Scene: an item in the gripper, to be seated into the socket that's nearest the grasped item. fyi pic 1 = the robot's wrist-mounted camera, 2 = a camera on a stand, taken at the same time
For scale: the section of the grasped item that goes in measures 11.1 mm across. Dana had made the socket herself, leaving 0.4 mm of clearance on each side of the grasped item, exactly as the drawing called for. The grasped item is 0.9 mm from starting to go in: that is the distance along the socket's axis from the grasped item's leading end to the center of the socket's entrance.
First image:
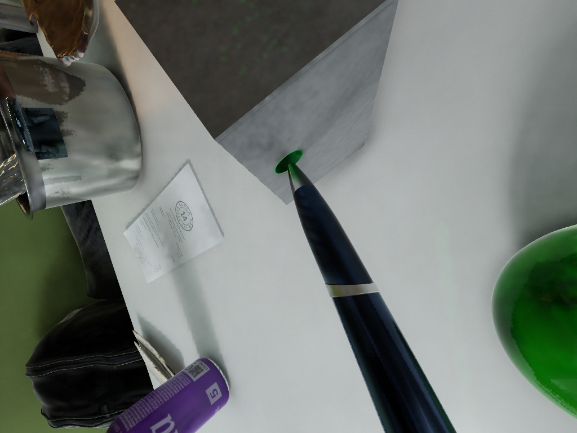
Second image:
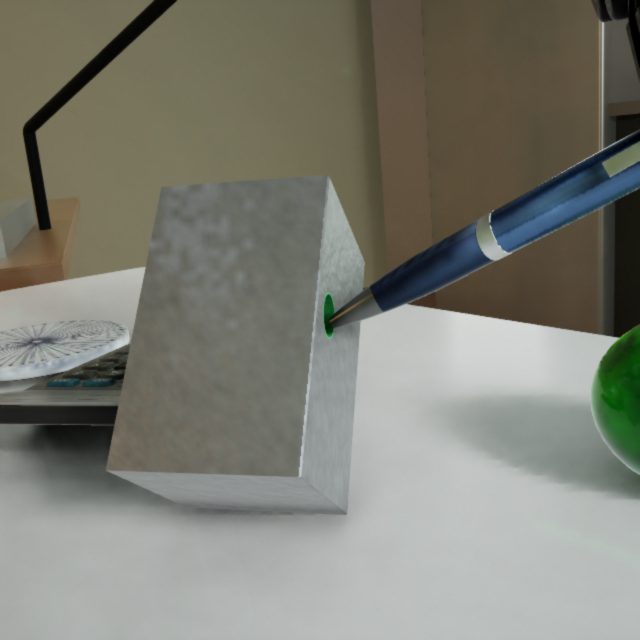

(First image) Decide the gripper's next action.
Tilt the item's tail end 9° right and 25° farther from the camera, pivoting on its leading end. Shift the item 2 mm closer to the camera. Then push it straight in.
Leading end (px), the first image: (291, 166)
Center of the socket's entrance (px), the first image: (288, 162)
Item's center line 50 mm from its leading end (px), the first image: (350, 288)
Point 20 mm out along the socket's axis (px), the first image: (322, 204)
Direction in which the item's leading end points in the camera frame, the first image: [-0.31, -0.76, 0.58]
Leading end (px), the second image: (331, 323)
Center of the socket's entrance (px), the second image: (329, 315)
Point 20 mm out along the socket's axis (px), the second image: (400, 314)
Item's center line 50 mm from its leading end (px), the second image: (496, 235)
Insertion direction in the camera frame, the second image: [-0.97, 0.02, 0.26]
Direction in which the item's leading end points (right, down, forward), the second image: [-0.86, 0.46, 0.23]
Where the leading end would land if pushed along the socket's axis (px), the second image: (328, 323)
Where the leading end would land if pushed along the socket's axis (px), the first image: (290, 164)
